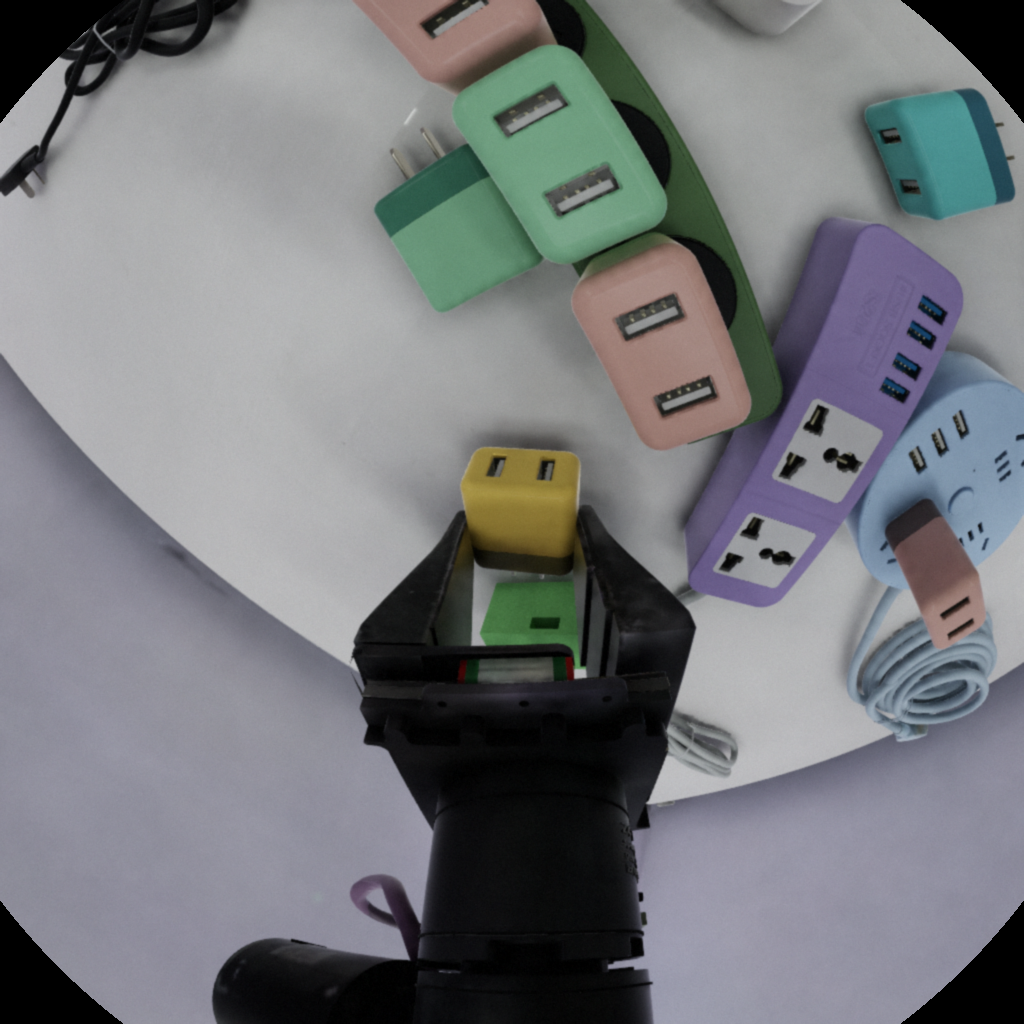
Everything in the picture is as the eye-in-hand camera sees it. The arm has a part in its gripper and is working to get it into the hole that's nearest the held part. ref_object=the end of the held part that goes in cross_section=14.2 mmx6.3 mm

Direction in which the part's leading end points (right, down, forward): [0.07, 0.72, 0.69]
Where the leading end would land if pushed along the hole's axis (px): (544,622)
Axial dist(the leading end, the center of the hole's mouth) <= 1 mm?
No
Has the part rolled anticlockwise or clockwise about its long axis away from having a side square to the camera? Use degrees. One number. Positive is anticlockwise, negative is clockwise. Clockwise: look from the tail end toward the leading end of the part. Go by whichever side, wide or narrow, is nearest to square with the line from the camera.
-13
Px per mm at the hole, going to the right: 2.0
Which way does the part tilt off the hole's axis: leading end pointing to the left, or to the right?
Left
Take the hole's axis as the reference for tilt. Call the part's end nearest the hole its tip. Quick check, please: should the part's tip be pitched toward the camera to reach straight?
Yes
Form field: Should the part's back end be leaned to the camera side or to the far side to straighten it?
The back end should be leaned 9° to the far side.
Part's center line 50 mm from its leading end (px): (522,491)
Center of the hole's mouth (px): (544,623)
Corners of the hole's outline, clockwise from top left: (532,617), (560,617), (558,628), (529,628)
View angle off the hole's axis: 40°
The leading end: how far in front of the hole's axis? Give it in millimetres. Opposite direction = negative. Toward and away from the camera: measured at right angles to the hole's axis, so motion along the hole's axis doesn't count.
0
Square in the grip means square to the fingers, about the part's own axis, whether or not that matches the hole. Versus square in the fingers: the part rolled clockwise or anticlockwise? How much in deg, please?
Clockwise, 11°
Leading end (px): (528,574)
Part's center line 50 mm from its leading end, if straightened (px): (497,484)
